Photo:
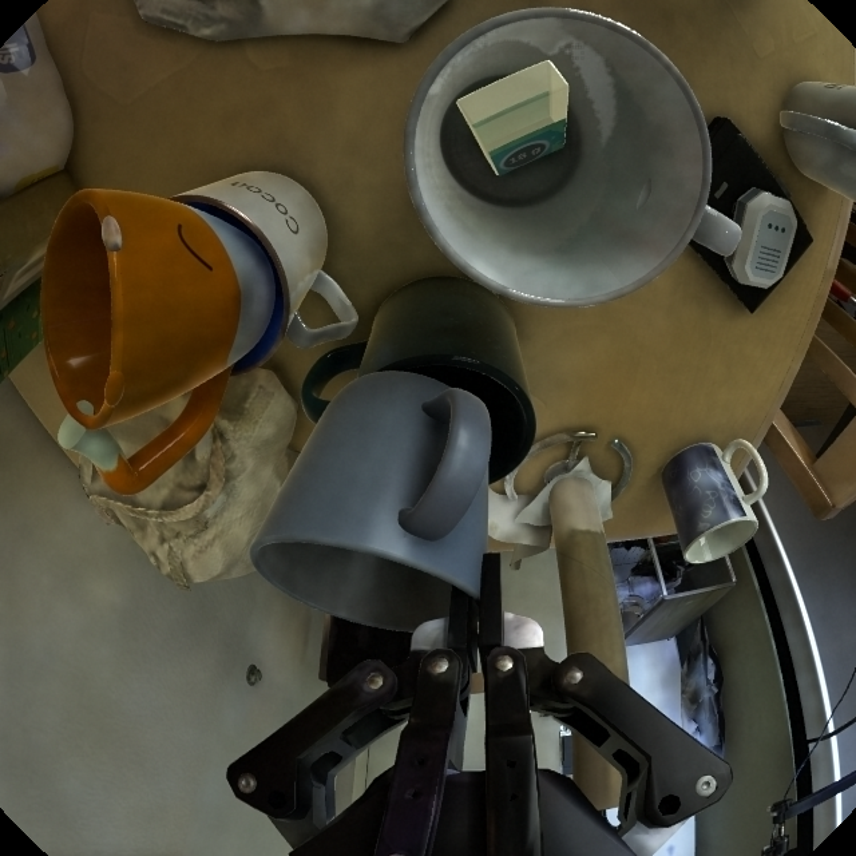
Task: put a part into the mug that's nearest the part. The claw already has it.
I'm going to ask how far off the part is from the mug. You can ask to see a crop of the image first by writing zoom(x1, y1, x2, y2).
zoom(160, 270, 540, 650)
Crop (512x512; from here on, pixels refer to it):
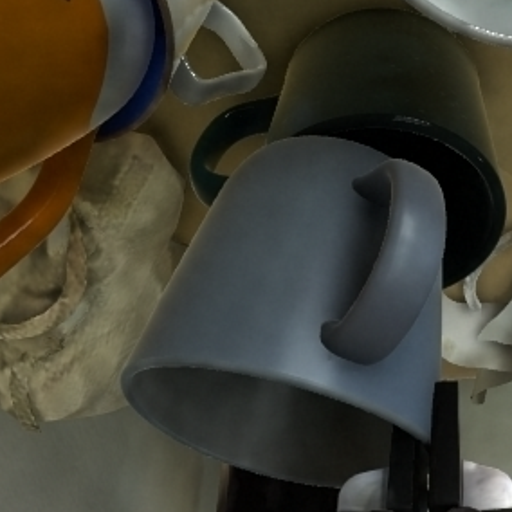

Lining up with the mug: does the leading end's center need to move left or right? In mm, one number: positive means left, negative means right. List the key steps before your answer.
Leading end at (331, 219), mug at (377, 226)
Gap along the axis ≈ 4.3 mm
Pushed straight in, it lands at (332, 210)
Its miss has a component of 45.8 px left
Scale that way ≈ 2.69 px/mm
Offset = 45.8 / 2.69 = 17.0 mm
Final answer: -17.0

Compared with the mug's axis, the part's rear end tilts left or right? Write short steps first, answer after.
Leading end at (331, 219)
50 mm back along its center line: (300, 337)
If it were straight, that would be at (317, 337)
The difference has a component of 17.7 px left
At about 3.3 px/mm, that's 17.7 / 3.3 = 5.4 mm
Its rear end leans asin(5.4 / 50) = 6° that way, so its leading end points right
Final answer: left

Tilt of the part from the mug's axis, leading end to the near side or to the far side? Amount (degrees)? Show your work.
If it were straight, the part would be seen about 46° from end-on
It's seen about 49° from end-on
Its rear end leans 49 - 46 = 3° to the far side, so its leading end points to the near side
Final answer: 3 deg to the near side

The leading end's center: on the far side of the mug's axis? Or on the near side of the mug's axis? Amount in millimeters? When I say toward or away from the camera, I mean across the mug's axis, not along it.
6.5 mm to the near side

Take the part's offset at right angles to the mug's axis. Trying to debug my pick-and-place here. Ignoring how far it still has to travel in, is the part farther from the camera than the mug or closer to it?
Closer

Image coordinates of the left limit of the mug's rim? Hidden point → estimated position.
(258, 216)

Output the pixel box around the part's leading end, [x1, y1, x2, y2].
[230, 134, 438, 283]

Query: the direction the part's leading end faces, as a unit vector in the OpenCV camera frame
[0.16, -0.71, 0.68]

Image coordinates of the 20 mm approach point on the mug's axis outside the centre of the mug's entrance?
(375, 267)

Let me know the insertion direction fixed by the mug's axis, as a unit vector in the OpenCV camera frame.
[0.05, -0.70, 0.71]

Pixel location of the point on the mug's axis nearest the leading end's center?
(377, 234)
